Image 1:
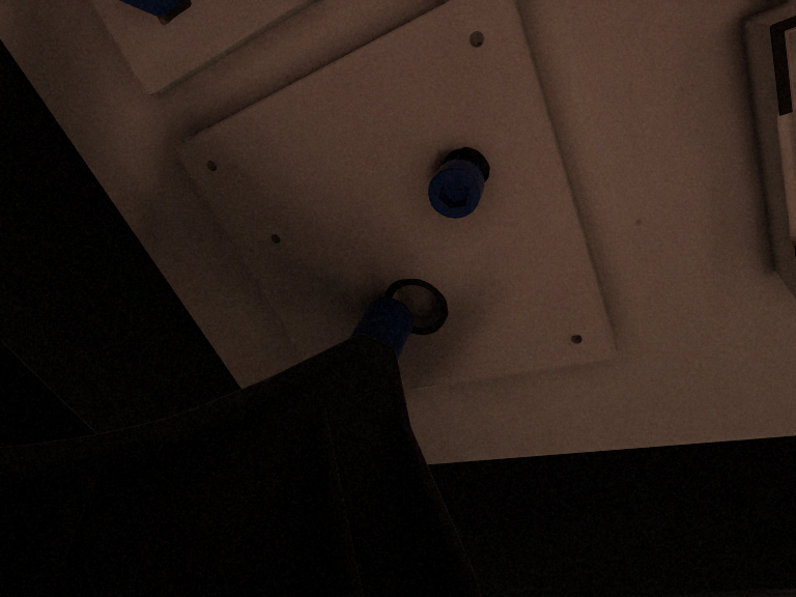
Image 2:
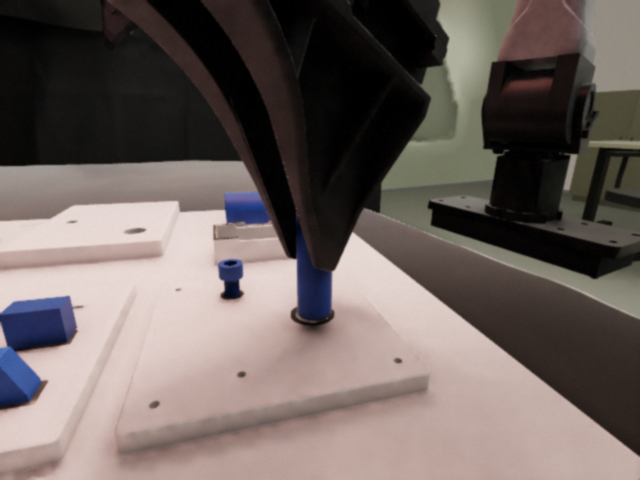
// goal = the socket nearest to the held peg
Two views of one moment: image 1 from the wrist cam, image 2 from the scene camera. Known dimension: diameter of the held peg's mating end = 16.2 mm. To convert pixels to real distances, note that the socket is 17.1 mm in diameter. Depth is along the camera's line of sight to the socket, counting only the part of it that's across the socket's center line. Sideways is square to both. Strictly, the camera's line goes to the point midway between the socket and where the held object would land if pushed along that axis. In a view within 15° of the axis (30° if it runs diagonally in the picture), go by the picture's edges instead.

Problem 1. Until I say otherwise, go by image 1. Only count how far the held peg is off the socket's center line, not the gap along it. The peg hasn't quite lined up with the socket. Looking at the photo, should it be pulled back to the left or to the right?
It should be pulled back to the right.
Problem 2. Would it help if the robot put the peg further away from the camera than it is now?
No
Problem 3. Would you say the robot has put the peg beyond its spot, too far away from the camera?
Yes
